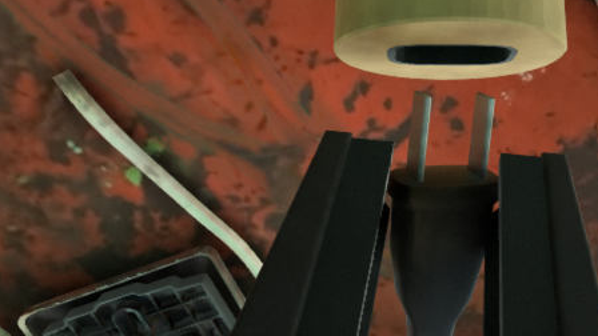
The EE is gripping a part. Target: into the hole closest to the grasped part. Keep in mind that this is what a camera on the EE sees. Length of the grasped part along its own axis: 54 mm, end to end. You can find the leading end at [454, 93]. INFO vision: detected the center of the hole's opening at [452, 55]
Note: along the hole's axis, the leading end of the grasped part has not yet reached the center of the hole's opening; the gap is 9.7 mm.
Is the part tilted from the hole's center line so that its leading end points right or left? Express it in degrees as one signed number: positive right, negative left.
7
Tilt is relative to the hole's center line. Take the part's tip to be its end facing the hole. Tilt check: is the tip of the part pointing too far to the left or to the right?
right
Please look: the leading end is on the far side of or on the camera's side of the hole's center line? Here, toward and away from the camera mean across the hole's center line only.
camera's side
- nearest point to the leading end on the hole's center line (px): [452, 101]
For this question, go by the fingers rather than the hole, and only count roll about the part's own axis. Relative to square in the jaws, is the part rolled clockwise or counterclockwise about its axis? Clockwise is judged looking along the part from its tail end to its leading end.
clockwise
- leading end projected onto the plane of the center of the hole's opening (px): [454, 45]
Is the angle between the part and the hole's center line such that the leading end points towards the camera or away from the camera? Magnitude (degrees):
towards, 20°
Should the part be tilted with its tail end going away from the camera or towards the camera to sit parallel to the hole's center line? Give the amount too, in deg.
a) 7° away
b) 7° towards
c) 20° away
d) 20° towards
d
